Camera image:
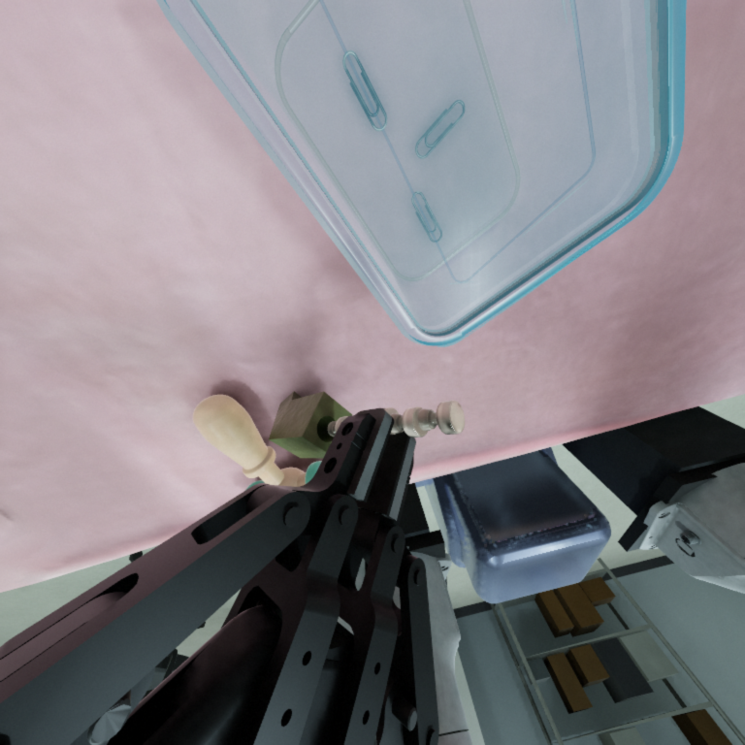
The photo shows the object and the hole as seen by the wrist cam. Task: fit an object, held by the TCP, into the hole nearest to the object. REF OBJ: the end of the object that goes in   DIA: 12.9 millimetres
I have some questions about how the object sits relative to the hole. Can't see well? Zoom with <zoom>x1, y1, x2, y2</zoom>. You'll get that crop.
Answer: <zoom>280, 370, 380, 470</zoom>
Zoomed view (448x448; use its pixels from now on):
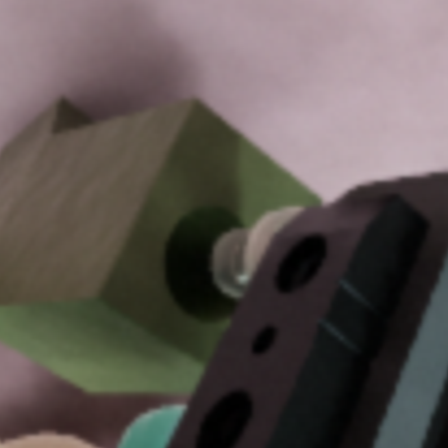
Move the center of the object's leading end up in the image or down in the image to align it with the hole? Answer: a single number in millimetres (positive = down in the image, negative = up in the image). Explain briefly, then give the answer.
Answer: Leading end at (234, 264), hole at (212, 263)
Gap along the axis ≈ 2.5 mm
Pushed straight in, it lands at (222, 265)
Its miss has a component of 3.0 px down in the image
Scale that way ≈ 7.37 px/mm
Offset = 3.0 / 7.37 = 0.4 mm
Final answer: -0.4
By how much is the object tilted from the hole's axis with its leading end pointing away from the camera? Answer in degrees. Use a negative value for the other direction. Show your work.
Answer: If it were straight, the object would be seen about 39° from end-on
It's seen about 35° from end-on
Its tail end leans 39 - 35 = 4° toward the camera, so its leading end points away from the camera
Final answer: 4
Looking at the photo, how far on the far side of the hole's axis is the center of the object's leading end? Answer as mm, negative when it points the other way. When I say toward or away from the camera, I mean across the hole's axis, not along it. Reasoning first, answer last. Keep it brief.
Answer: Leading end at (234, 264), hole at (212, 263)
Gap along the axis ≈ 2.5 mm
Pushed straight in, it lands at (222, 265)
Its miss has a component of 10.3 px away from the camera
Scale that way ≈ 5.82 px/mm
Offset = 10.3 / 5.82 = 1.8 mm
Final answer: 1.8
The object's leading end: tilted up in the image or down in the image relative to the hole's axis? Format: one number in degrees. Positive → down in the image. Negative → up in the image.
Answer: -1
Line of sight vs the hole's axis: 38°
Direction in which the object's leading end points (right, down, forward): [-0.70, 0.21, 0.68]
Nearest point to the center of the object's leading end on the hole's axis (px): (223, 262)
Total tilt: 4°
